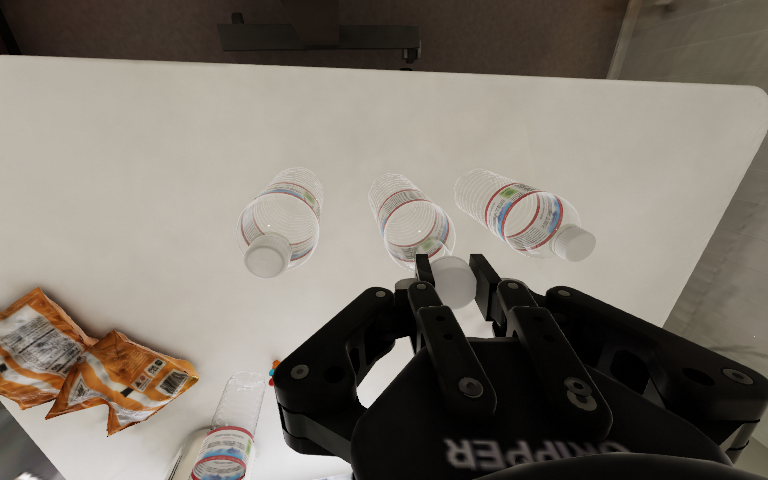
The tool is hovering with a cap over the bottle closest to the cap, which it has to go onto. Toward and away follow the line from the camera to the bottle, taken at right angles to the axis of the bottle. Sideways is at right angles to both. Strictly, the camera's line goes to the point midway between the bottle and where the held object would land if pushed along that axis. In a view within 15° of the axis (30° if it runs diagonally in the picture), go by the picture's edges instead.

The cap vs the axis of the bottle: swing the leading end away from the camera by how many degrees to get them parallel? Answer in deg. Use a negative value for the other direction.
-11
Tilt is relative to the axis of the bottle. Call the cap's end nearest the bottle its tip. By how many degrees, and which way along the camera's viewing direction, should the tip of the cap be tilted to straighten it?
11° toward the camera
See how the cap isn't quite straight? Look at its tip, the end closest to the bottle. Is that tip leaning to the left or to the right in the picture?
Right
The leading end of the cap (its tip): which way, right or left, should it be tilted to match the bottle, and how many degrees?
Left, 7°
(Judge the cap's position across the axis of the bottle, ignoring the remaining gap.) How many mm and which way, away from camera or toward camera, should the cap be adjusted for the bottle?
14.9 mm away from the camera.
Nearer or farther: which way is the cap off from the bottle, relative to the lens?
Nearer
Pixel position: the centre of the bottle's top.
(431, 253)
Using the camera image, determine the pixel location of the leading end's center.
(447, 277)
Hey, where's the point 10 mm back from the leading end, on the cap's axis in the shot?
(451, 285)
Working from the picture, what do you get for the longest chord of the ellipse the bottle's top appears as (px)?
37
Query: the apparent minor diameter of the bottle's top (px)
31
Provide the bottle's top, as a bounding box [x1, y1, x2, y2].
[413, 237, 449, 269]
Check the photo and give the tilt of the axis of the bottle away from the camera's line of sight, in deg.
33
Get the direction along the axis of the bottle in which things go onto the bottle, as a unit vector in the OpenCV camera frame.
[-0.16, -0.41, 0.90]
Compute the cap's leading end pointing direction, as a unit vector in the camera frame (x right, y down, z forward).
[0.04, -0.33, 0.94]
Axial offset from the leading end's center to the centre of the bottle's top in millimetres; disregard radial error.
53.9 mm
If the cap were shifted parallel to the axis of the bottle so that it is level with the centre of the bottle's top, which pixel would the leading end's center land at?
(421, 240)
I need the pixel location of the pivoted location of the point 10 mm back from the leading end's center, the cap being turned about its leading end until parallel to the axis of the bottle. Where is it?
(454, 286)
